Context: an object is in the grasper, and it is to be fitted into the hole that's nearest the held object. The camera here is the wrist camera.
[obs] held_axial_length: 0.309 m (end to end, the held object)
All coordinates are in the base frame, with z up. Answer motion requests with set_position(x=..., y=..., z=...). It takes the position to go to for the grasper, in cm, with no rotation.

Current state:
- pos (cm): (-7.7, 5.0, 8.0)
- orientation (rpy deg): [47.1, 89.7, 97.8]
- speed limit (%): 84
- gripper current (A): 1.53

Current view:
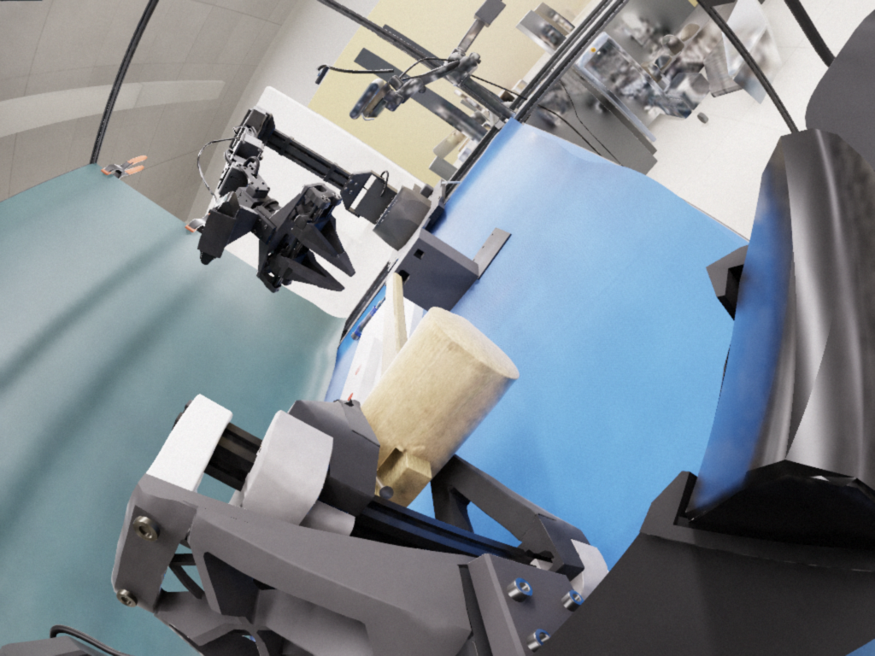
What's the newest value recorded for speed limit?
84%
